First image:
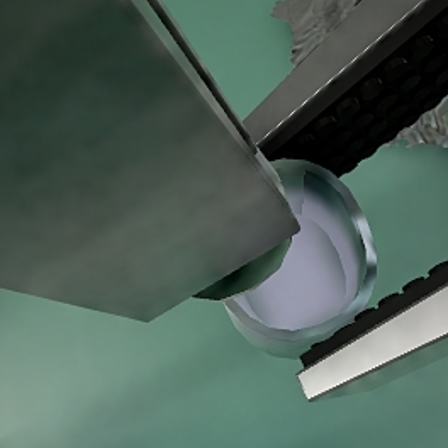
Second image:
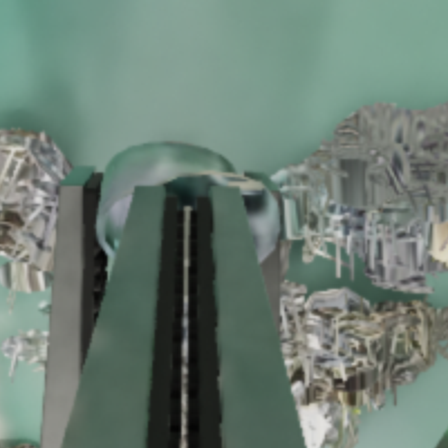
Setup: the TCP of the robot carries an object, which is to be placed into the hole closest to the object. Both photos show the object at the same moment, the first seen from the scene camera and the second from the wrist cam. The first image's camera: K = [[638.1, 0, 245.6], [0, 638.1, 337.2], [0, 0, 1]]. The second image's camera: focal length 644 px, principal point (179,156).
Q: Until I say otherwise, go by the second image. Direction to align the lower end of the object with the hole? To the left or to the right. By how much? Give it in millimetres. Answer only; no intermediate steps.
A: Left, 7.0 mm
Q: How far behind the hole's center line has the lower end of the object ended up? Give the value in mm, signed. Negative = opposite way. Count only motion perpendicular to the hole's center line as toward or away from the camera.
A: -7.5
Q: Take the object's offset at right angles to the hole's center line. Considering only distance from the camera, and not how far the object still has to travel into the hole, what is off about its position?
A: It is too close to the camera
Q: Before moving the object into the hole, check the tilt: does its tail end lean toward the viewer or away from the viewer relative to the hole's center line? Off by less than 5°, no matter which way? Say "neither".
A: Toward
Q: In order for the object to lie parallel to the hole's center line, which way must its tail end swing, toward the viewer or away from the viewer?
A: Away
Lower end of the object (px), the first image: (213,214)
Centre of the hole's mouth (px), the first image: (289,246)
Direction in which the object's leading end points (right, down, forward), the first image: [0.29, 0.13, 0.95]
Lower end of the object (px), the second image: (208,222)
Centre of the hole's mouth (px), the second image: (169,232)
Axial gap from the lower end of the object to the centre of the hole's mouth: 5.0 mm
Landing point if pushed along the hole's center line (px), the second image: (207,202)
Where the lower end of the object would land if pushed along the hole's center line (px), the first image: (218,230)
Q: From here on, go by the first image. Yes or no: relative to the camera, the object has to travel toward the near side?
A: Yes
